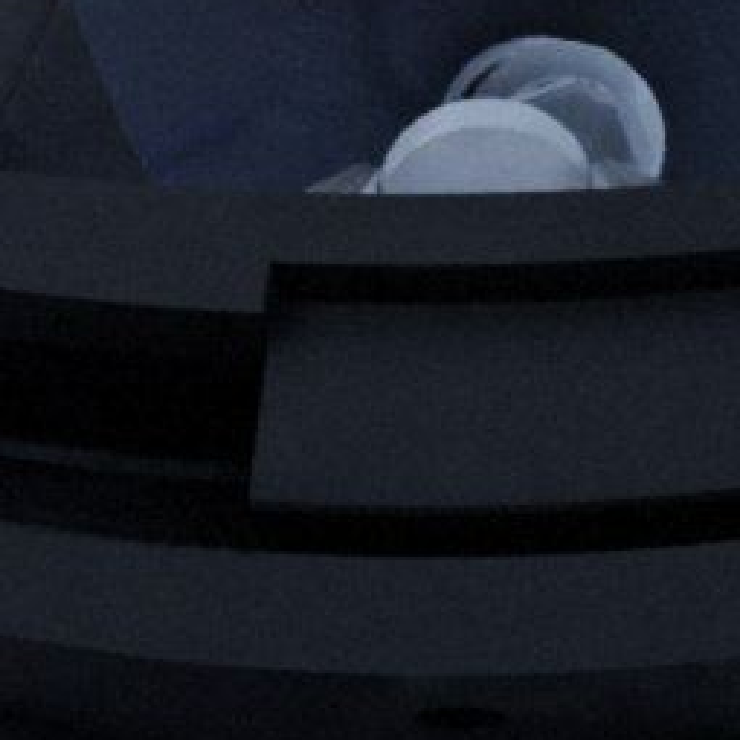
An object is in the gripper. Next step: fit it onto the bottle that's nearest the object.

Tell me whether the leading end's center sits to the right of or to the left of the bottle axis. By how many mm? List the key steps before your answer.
Leading end at (486, 190), bottle at (574, 158)
Gap along the axis ≈ 8.2 mm
Pushed straight on, it lands at (479, 181)
Its miss has a component of 95.0 px left
Scale that way ≈ 7.47 px/mm
Offset = 95.0 / 7.47 = 12.7 mm
Answer: Left, 12.7 mm

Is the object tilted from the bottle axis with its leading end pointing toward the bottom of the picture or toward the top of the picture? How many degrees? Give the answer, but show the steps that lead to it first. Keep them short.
Leading end at (486, 190)
10 mm back along its center line: (486, 222)
If it were straight, that would be at (495, 202)
The difference has a component of 19.6 px toward the bottom of the picture
At about 7.83 px/mm, that's 19.6 / 7.83 = 2.5 mm
Its back end leans asin(2.5 / 10) = 14° that way, so its leading end points toward the top of the picture
Answer: Up, 14 deg

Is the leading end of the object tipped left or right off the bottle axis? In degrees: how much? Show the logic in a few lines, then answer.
Leading end at (486, 190)
10 mm back along its center line: (486, 222)
If it were straight, that would be at (495, 202)
The difference has a component of 8.2 px left
At about 8.39 px/mm, that's 8.2 / 8.39 = 1.0 mm
Its back end leans asin(1.0 / 10) = 6° that way, so its leading end points right
Answer: Right, 6 deg

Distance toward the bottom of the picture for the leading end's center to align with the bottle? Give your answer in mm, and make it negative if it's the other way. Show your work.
Leading end at (486, 190), bottle at (574, 158)
Gap along the axis ≈ 8.2 mm
Pushed straight on, it lands at (479, 181)
Its miss has a component of 19.4 px toward the bottom of the picture
Scale that way ≈ 7.07 px/mm
Offset = 19.4 / 7.07 = 2.7 mm
Answer: -2.7

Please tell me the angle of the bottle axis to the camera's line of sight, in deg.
12 deg
